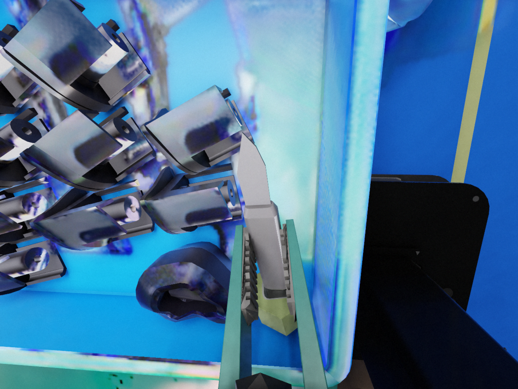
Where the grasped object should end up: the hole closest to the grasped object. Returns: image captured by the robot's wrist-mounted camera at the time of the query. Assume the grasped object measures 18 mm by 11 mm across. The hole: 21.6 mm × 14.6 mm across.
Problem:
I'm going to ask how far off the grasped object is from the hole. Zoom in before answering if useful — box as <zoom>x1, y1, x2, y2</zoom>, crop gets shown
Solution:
<zoom>250, 210, 370, 330</zoom>
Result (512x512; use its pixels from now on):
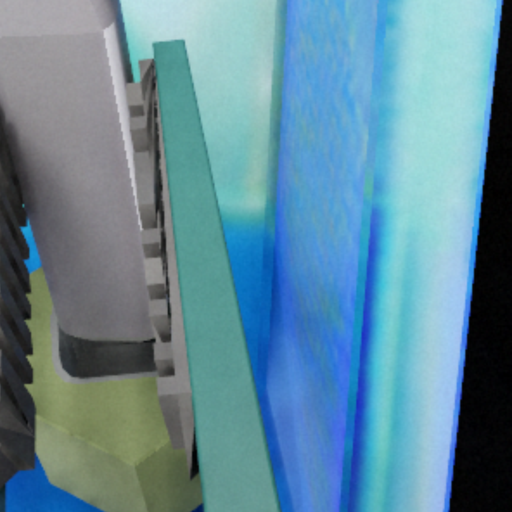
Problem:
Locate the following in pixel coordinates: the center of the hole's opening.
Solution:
(122, 330)
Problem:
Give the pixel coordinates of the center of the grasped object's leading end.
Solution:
(117, 318)
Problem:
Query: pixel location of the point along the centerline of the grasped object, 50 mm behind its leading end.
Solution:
(71, 118)
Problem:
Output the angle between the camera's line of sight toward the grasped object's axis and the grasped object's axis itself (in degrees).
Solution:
31°
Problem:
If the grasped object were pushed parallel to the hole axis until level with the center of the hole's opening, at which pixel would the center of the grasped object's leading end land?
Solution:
(120, 329)
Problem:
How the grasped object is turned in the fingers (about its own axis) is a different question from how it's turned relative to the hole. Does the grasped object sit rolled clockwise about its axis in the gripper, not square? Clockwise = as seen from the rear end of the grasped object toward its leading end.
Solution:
yes
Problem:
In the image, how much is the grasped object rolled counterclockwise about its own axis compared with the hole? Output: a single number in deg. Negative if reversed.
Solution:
-7
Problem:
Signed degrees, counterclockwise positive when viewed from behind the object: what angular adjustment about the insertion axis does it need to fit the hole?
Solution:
+7
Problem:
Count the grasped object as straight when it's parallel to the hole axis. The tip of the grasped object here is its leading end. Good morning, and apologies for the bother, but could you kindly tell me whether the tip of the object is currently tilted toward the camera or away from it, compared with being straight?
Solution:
Toward
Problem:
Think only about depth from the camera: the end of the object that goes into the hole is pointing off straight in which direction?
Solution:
Toward the camera
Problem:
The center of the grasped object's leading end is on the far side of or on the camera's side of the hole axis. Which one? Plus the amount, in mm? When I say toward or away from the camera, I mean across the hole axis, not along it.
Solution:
0 mm
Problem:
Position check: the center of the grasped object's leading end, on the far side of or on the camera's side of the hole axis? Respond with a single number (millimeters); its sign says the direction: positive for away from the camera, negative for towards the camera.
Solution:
0
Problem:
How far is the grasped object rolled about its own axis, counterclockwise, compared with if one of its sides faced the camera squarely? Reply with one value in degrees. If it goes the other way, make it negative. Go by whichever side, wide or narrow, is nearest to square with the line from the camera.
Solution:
-15
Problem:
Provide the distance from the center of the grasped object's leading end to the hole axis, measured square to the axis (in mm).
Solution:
0 mm
